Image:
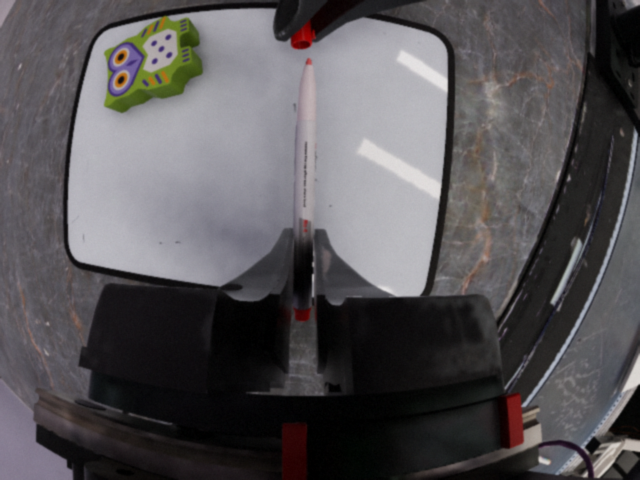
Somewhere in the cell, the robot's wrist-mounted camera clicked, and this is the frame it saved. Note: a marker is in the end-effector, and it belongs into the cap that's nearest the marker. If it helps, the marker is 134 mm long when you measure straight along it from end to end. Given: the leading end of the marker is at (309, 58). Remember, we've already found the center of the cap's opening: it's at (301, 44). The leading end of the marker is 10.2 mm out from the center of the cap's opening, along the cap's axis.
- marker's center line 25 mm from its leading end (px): (307, 106)
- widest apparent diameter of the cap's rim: 18 px
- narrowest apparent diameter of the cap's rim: 8 px

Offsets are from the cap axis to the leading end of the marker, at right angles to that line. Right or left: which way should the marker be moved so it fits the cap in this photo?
left
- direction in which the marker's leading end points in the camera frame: [0.03, -0.97, -0.25]

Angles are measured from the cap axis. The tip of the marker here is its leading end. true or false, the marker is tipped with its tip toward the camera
true
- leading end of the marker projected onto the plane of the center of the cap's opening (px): (307, 41)

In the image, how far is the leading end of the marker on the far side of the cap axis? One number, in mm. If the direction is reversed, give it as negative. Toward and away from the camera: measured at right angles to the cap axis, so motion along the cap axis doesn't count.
-4

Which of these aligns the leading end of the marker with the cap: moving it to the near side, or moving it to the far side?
far side
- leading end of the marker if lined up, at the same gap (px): (302, 61)
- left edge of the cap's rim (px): (292, 45)

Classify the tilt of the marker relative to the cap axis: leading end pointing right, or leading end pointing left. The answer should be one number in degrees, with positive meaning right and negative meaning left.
6

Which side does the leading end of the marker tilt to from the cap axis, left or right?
right
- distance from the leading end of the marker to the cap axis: 5 mm
